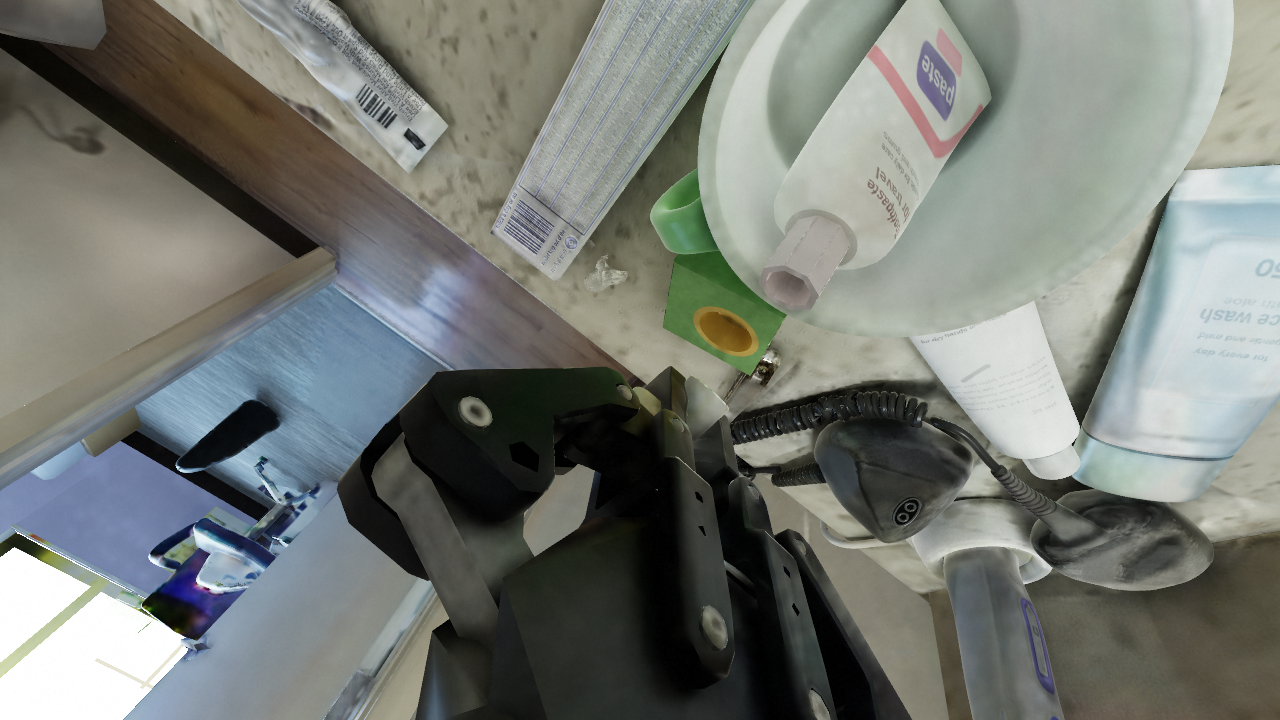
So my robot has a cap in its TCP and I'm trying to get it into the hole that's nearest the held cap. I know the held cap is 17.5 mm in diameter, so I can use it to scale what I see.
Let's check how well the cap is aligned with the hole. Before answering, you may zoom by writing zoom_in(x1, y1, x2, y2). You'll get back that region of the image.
zoom_in(660, 290, 820, 450)
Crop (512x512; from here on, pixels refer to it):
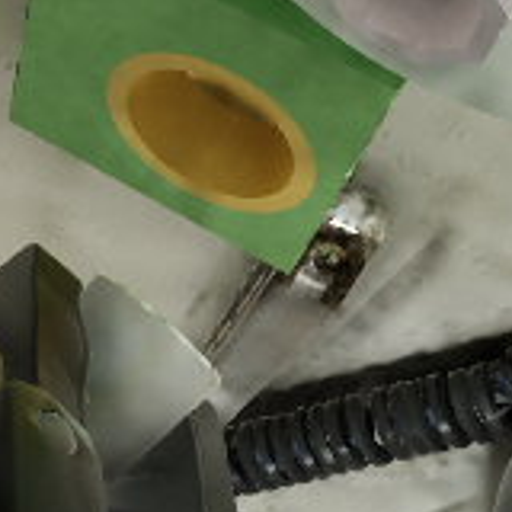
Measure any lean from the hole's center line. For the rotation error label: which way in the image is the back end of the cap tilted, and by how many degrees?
Left, 11°
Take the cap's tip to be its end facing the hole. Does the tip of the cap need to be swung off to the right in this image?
No.
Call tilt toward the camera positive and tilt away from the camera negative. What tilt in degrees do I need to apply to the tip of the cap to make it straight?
-21°
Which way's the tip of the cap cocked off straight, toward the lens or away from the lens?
Toward
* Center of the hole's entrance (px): (207, 135)
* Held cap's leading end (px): (160, 325)
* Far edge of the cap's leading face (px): (159, 334)
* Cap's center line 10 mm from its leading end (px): (97, 394)
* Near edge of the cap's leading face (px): (162, 315)
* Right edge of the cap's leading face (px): (223, 381)
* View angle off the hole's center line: 57°
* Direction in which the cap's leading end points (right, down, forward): [0.68, -0.73, 0.05]
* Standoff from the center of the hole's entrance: 24 mm
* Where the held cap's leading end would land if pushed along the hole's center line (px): (259, 163)
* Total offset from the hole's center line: 7 mm
